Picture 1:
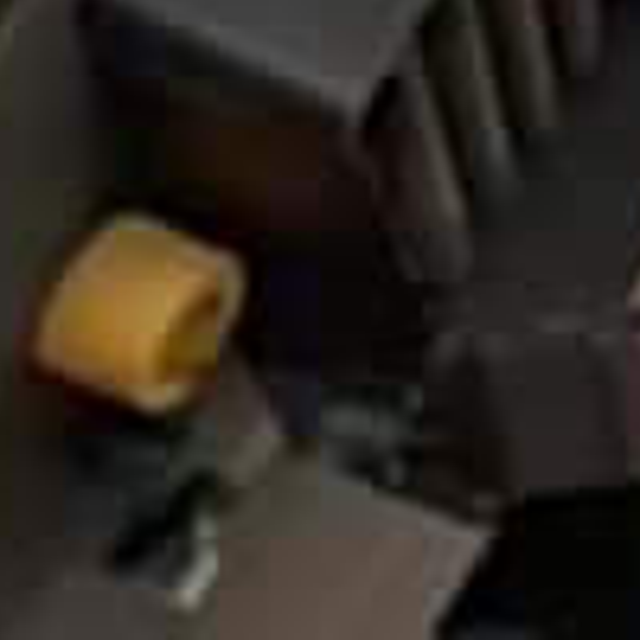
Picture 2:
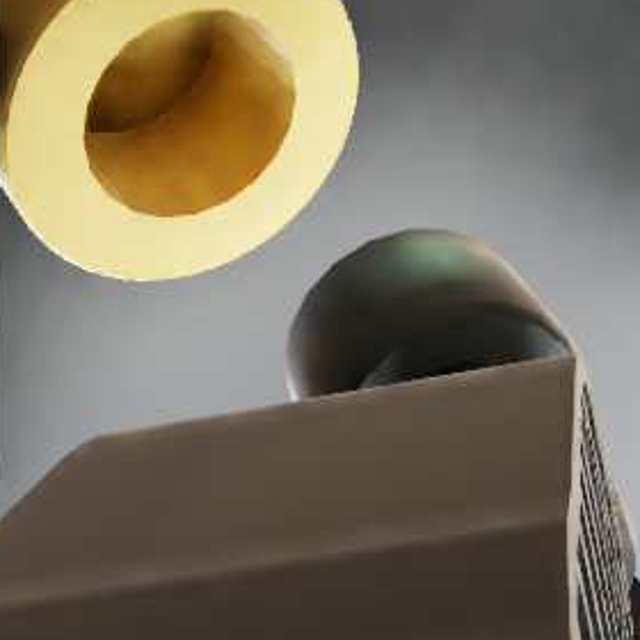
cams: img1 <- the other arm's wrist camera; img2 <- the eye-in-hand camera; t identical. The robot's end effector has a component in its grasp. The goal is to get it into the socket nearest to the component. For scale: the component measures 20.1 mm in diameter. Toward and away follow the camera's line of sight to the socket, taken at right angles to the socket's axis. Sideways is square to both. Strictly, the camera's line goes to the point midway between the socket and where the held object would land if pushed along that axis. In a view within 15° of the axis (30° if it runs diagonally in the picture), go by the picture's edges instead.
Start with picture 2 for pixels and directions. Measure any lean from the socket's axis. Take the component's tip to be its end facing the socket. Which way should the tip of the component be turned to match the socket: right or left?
Left
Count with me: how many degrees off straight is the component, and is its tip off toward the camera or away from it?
14 degrees, away from the camera.
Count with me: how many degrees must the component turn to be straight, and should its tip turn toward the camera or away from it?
14 degrees, toward the camera.
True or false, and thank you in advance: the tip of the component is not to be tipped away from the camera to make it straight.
True
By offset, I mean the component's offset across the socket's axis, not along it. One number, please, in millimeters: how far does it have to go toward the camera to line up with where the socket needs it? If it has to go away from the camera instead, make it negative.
+8.4 mm
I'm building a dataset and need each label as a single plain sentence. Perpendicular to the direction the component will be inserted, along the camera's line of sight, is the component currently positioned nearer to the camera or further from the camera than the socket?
It is positioned further from the camera.
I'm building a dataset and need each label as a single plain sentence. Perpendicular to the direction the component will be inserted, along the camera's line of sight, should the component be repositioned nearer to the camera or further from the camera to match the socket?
It should be repositioned nearer to the camera.
